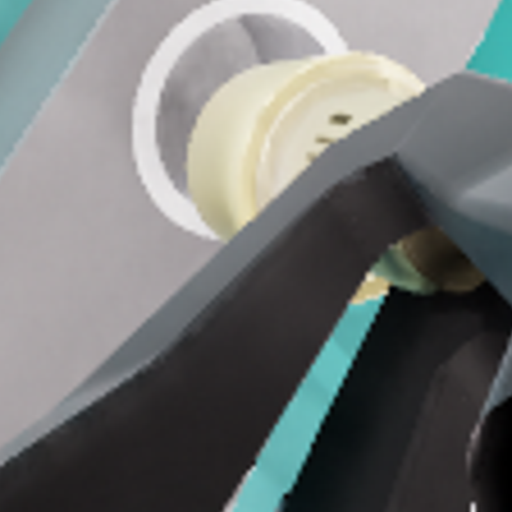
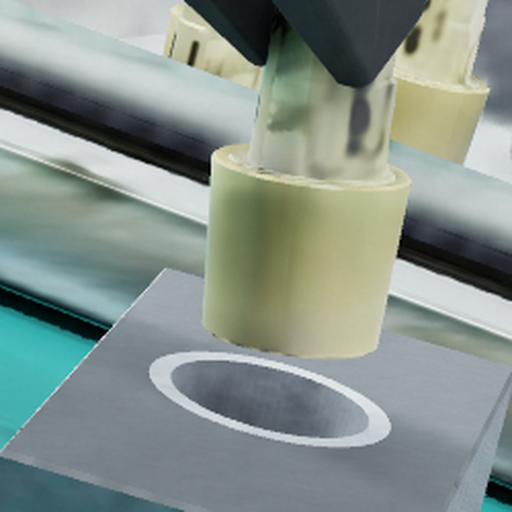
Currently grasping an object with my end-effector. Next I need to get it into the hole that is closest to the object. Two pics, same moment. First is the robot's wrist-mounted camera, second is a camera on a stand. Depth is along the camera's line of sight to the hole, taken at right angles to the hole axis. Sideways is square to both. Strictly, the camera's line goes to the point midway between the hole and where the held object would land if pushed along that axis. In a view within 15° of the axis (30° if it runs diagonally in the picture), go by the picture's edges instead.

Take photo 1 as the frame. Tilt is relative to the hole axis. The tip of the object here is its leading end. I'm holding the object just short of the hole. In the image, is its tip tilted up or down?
Down
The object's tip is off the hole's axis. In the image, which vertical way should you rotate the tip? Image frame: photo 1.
Up
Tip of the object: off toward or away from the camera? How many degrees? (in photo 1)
Away, 6°
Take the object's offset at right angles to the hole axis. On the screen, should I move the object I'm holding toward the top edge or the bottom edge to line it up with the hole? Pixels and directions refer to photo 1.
top
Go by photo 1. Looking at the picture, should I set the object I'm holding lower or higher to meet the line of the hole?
higher
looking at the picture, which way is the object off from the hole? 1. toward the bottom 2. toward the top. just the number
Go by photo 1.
1
